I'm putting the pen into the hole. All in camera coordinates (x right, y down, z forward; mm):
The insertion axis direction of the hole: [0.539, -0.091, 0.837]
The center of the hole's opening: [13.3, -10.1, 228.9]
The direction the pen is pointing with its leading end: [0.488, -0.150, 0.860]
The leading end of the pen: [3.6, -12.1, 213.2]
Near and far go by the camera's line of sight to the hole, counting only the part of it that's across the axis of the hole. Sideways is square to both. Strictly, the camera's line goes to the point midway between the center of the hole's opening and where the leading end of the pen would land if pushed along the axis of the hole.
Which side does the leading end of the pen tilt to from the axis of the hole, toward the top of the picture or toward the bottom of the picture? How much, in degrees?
3.6° up

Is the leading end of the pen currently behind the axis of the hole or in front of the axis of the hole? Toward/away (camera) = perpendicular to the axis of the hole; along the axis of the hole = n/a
In front

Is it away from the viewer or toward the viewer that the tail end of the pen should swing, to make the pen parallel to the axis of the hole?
Away

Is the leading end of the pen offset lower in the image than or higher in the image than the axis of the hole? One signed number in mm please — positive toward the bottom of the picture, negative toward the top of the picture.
-3.7
